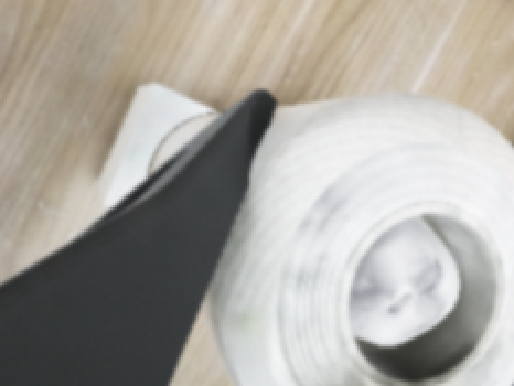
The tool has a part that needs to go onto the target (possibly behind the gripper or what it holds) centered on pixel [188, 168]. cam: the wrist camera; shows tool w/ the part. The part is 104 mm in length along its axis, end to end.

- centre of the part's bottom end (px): [219, 185]
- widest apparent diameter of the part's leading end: 146 px
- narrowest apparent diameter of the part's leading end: 140 px
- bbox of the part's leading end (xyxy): [145, 112, 287, 256]
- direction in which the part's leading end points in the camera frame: [-0.26, -0.10, 0.96]

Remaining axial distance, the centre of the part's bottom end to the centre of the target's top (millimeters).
Unclear when looking along the axis: roughly 69 to 94 mm. A look from the side would settle it.
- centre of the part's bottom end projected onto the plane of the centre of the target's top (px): [170, 156]

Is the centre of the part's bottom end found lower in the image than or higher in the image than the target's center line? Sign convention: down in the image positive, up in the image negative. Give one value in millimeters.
-6

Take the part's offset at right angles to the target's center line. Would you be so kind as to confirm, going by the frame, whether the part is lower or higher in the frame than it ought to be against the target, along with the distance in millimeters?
Higher, 6 mm

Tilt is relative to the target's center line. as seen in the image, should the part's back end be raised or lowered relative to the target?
it should be lowered.

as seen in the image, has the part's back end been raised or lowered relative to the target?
it's been raised.
